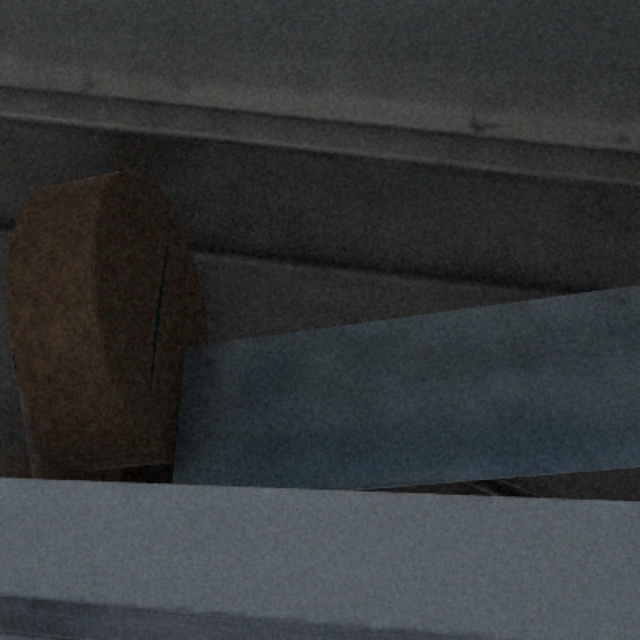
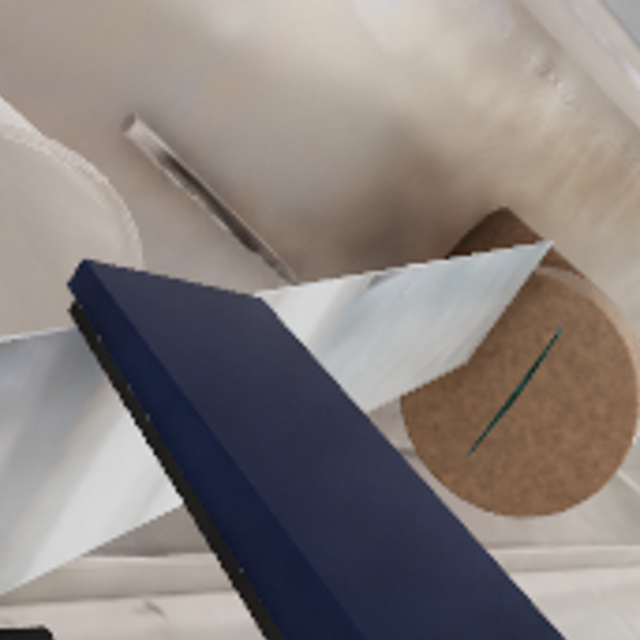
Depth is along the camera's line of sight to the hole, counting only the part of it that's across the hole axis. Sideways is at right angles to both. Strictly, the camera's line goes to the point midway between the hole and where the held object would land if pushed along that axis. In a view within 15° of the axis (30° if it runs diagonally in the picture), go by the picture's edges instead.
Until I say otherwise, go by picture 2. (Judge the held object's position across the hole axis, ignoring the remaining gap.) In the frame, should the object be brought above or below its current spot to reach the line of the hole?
Below

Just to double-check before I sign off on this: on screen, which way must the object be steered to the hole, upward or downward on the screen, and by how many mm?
Downward, 26.4 mm

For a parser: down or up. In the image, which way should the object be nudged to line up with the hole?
down
